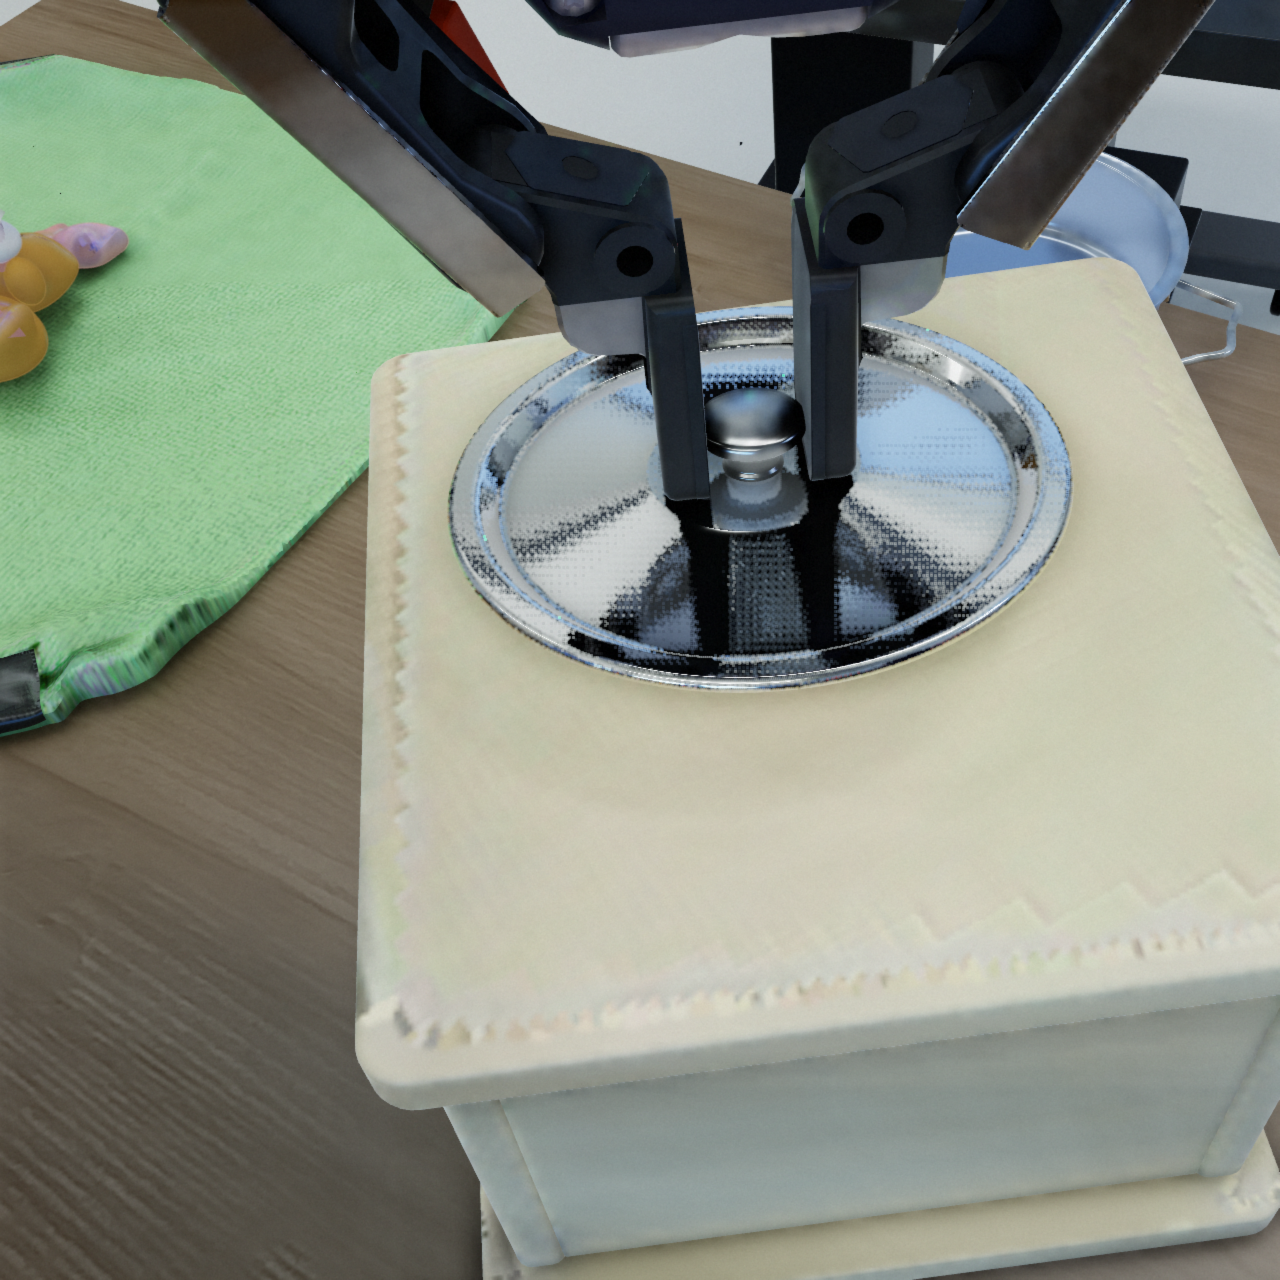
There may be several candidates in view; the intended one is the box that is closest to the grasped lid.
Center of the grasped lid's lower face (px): (754, 485)
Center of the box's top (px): (813, 590)
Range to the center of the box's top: 25.0 cm
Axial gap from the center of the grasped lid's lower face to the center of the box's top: 12.9 mm
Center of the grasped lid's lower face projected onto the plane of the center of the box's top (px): (757, 540)
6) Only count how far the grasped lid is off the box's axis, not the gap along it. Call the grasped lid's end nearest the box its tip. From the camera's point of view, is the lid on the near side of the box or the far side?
The far side.
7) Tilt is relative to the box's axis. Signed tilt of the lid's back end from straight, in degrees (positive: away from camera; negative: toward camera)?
+8°
